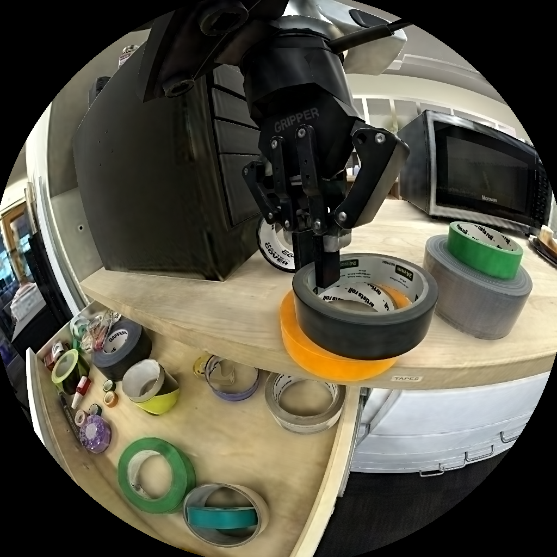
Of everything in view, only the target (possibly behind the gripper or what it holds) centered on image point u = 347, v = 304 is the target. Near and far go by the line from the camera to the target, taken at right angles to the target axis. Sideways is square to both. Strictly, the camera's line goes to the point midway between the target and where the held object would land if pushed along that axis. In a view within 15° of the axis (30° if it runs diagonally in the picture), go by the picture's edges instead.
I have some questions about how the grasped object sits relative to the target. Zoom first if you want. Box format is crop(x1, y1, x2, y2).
crop(240, 210, 520, 490)
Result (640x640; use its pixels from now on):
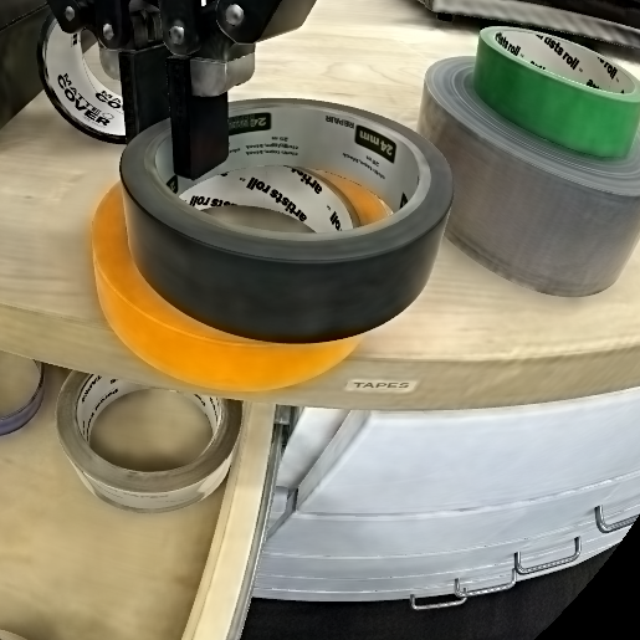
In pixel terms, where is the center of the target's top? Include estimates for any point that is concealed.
x=245, y=216
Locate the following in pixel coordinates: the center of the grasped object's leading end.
x=283, y=225
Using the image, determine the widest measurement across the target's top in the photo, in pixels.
307 px
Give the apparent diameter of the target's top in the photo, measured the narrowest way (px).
202 px
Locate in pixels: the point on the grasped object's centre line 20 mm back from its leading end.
x=287, y=165
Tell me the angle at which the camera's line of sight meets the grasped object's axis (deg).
56°
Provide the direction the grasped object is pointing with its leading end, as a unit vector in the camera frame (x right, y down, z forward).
[0.14, 0.90, 0.41]
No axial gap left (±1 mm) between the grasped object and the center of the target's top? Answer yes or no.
No
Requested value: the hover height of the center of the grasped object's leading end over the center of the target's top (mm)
9 mm
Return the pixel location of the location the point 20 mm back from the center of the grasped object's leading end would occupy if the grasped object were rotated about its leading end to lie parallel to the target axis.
x=290, y=168
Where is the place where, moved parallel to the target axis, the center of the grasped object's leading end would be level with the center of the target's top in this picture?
x=279, y=248
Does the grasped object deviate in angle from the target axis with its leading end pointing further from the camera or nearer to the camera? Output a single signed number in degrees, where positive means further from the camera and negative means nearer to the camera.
-5
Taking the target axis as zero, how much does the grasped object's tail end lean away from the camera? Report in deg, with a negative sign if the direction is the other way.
5
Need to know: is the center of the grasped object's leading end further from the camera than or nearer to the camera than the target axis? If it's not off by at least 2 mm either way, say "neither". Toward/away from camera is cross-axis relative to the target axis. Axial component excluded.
Nearer
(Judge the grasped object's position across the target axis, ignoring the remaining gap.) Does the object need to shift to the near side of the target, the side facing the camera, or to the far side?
far
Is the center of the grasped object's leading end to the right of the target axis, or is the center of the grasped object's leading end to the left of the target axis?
Right
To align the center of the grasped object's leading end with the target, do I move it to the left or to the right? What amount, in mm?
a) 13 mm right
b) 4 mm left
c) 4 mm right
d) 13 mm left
d
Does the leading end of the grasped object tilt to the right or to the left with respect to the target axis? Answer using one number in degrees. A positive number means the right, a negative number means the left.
2
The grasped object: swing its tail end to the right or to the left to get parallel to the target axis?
Right
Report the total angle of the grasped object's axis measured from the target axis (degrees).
5°
